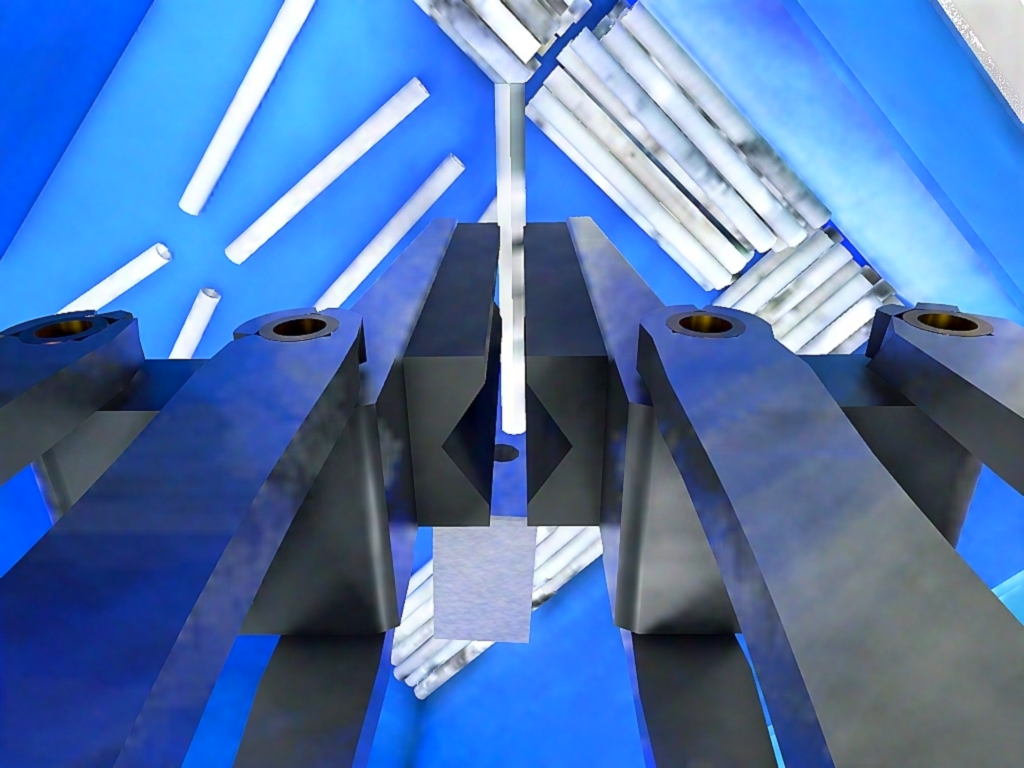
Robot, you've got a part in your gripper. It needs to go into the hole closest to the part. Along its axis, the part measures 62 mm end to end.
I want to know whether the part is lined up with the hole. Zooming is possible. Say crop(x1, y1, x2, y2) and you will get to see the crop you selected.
crop(390, 300, 650, 560)
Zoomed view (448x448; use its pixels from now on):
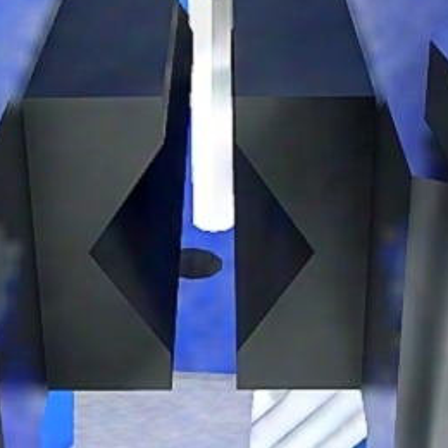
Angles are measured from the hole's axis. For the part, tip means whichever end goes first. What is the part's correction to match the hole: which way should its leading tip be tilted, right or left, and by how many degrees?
Left, 3 degrees
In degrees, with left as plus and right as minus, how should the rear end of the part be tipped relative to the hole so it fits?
-3°
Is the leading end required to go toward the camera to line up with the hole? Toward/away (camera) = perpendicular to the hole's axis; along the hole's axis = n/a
no
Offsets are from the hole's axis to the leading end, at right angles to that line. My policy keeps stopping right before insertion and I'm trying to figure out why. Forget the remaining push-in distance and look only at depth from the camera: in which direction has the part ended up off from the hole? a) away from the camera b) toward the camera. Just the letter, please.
b
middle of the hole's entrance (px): [192, 263]
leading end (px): [214, 220]
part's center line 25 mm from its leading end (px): [210, 12]
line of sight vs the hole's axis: 58 degrees
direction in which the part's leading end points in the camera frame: [0.02, 0.90, 0.43]
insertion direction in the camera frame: [-0.04, 0.90, 0.44]
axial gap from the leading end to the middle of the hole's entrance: 7.3 mm
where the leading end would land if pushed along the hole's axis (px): [211, 274]
